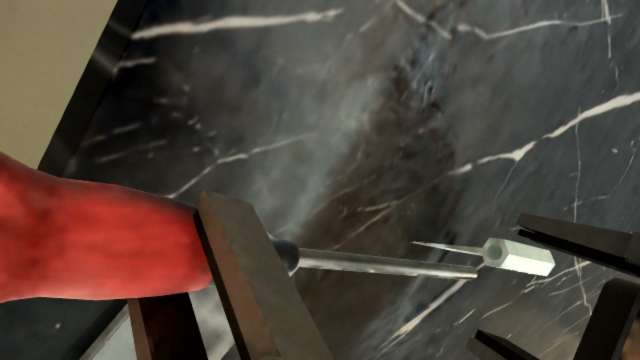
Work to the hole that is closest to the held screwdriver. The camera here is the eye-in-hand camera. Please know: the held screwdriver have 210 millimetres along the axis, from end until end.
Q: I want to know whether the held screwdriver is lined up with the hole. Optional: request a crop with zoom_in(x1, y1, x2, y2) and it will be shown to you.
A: zoom_in(440, 240, 540, 340)
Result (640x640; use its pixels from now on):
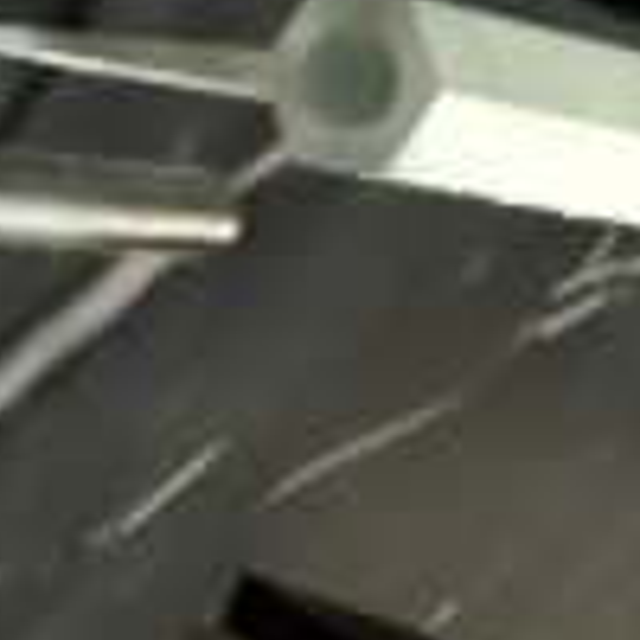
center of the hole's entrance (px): [348, 79]
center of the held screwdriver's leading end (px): [206, 214]
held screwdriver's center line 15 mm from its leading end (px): [74, 202]
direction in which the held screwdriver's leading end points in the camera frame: [0.69, 0.16, 0.70]
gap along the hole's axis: 11 mm
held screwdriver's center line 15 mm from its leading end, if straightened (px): [65, 191]
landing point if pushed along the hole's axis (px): [303, 230]
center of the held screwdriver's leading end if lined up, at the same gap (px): [252, 58]
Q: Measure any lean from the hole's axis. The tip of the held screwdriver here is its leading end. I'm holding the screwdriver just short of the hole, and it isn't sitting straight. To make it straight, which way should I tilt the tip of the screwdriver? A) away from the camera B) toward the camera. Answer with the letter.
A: B
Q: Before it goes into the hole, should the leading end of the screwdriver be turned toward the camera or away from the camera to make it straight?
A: toward
